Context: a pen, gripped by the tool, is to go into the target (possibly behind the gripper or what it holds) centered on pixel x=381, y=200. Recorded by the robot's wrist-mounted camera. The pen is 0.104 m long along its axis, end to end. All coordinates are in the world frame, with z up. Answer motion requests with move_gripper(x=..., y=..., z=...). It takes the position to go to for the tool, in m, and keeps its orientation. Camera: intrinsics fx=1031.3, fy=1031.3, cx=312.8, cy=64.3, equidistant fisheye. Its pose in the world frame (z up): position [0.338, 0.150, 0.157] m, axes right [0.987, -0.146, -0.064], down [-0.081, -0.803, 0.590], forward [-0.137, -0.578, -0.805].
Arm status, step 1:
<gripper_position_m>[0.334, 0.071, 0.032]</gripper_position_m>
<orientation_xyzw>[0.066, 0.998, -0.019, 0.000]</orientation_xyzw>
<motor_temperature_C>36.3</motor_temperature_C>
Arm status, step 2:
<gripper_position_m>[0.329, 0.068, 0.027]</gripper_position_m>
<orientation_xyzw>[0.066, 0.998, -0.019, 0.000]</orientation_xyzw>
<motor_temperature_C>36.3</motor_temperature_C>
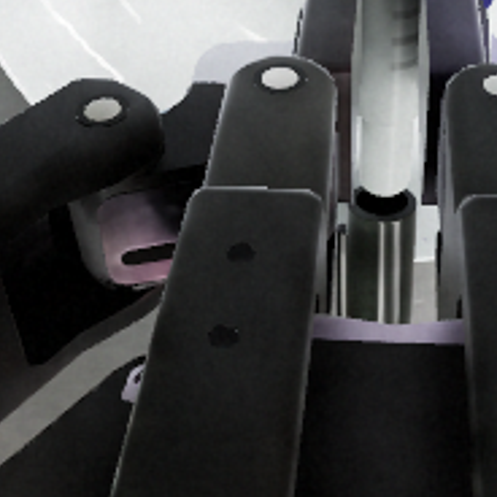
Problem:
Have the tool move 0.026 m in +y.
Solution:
move_gripper(x=0.329, y=0.094, z=0.027)

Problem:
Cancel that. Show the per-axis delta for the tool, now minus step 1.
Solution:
[-0.005, -0.003, -0.005]
